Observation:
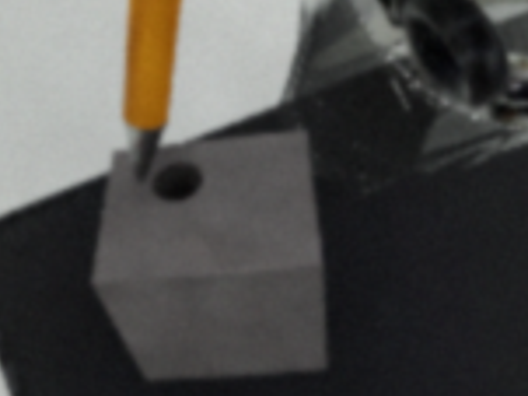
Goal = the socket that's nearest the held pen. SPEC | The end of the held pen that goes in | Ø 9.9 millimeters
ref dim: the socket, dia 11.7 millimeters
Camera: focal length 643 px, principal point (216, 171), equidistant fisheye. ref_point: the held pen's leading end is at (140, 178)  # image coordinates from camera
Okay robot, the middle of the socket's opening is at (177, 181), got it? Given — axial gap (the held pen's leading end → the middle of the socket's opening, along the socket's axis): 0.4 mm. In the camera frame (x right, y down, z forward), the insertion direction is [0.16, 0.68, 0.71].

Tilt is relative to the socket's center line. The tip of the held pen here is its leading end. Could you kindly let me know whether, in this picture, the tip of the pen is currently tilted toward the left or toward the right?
The tip is tilted toward the left.
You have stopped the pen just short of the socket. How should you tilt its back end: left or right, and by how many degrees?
Left, 17°
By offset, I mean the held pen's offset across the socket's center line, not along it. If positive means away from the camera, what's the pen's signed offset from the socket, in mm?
+4 mm
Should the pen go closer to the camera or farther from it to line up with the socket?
Closer
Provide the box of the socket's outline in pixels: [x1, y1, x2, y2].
[152, 162, 202, 201]
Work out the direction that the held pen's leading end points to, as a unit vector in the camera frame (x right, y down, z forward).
[-0.13, 0.74, 0.66]
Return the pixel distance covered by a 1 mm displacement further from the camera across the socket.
3.2
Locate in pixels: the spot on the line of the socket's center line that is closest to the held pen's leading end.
(177, 180)
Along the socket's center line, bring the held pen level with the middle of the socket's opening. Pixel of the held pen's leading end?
(141, 179)
